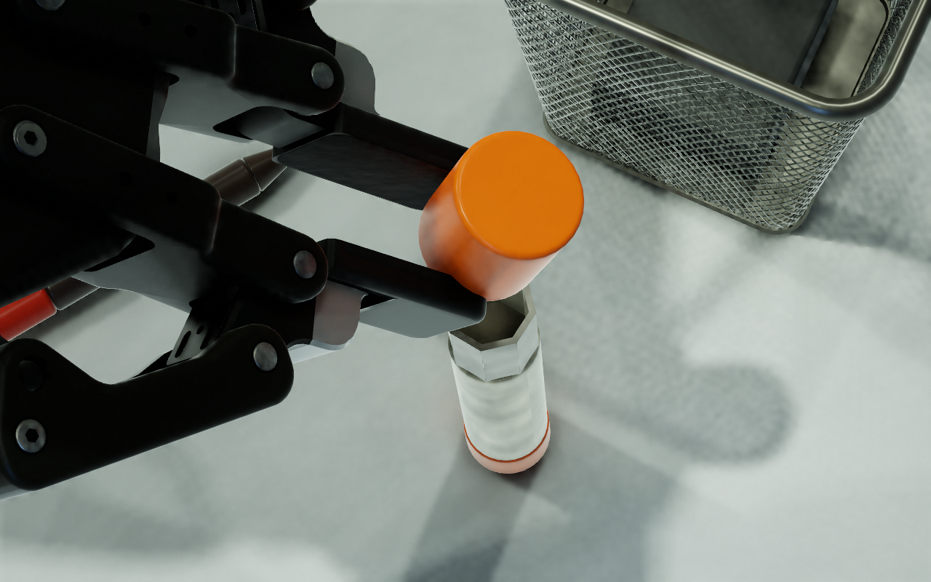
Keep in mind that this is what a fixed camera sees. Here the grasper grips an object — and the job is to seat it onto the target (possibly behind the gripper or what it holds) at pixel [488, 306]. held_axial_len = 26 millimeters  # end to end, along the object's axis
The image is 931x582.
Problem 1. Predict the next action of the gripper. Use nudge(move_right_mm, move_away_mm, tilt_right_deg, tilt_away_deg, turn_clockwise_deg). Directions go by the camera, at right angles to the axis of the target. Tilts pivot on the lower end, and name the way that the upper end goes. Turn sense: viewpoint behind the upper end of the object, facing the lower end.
nudge(0.3, 0.1, -18, 3, 0)
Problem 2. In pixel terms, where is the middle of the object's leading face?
(479, 240)
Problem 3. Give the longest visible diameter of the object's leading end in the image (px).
130 px
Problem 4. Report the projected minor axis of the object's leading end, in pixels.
117 px
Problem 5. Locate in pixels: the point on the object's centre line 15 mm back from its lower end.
(502, 214)
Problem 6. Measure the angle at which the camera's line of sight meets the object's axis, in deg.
25.1 degrees
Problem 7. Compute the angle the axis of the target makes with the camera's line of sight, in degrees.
19.1 degrees
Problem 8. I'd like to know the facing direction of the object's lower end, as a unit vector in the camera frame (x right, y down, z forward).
[-0.27, 0.30, 0.91]
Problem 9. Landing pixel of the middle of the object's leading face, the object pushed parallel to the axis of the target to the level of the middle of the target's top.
(487, 307)
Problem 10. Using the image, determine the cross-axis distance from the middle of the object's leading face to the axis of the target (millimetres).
0 mm
